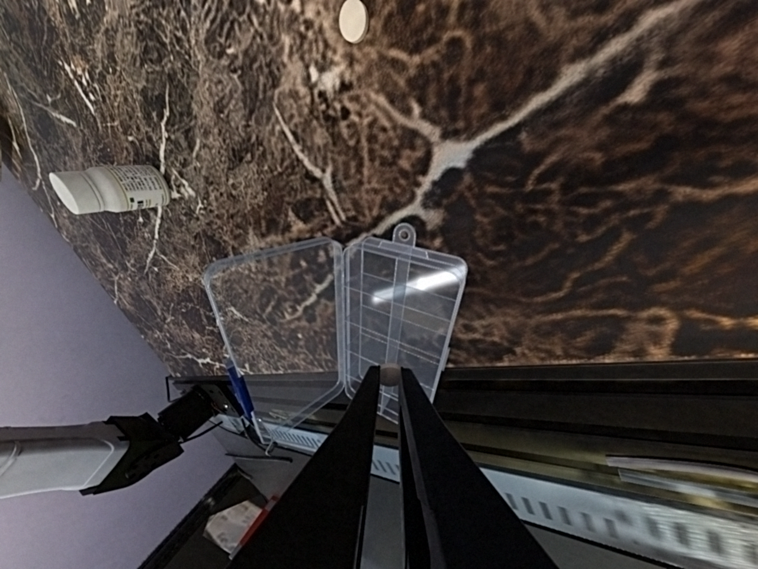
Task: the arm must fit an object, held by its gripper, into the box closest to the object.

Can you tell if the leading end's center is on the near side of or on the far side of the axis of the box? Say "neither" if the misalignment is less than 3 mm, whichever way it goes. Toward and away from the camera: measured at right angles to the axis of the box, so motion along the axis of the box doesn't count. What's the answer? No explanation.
near side
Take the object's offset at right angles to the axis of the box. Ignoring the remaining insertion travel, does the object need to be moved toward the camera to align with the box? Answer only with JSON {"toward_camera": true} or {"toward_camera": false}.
{"toward_camera": false}
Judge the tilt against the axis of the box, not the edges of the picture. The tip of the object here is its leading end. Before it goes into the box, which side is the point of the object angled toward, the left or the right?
It's angled toward the left.
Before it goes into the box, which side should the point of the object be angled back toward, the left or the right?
It should be angled back toward the right.
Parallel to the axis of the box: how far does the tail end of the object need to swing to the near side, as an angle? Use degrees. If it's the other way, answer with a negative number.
-10
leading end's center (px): [389, 370]
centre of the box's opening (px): [411, 363]
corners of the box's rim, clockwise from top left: [389, 338], [440, 359], [432, 388], [386, 367]
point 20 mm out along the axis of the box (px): [397, 390]
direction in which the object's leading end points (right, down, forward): [0.02, -0.46, 0.89]
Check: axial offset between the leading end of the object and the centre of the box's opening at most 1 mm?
no
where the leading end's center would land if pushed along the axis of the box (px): [411, 334]
